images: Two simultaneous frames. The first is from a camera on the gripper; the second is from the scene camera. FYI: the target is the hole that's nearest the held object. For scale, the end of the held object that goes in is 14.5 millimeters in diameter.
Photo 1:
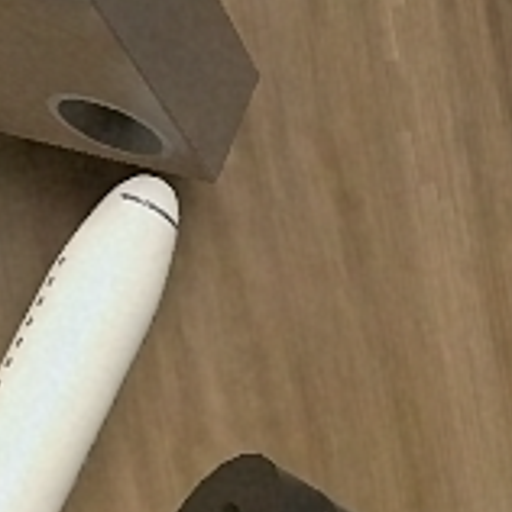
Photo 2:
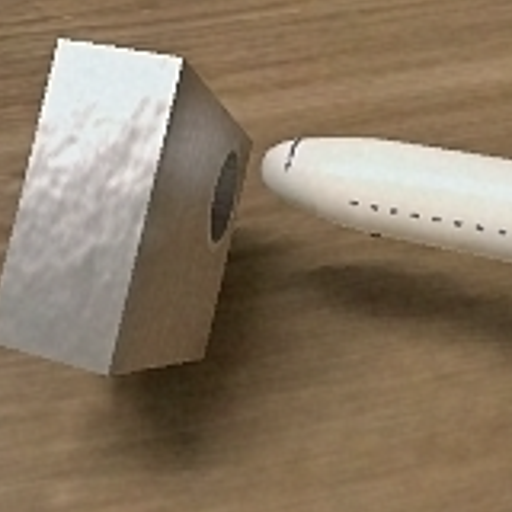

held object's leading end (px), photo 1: [159, 178]
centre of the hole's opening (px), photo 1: [109, 127]
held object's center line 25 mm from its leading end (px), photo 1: [83, 332]
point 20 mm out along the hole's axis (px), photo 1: [54, 255]
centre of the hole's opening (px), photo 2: [224, 197]
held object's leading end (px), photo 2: [260, 164]
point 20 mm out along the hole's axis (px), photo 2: [342, 221]
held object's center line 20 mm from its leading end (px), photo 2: [374, 186]
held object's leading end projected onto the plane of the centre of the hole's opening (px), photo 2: [240, 161]
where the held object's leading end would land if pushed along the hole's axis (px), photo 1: [168, 156]
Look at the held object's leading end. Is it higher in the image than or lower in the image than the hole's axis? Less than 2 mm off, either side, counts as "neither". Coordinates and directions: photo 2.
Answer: higher
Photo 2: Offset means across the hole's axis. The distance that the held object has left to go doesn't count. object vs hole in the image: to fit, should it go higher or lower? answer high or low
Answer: low
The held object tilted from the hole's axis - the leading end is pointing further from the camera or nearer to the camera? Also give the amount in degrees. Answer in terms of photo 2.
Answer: 6 deg further
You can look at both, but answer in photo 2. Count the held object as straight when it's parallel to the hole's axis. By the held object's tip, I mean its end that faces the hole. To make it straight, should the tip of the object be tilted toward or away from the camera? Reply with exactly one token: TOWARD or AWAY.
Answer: TOWARD
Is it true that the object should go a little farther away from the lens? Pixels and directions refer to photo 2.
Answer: No
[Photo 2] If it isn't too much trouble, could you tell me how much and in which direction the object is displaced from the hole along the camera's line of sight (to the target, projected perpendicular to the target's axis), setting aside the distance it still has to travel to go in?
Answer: 6.6 mm away from the camera
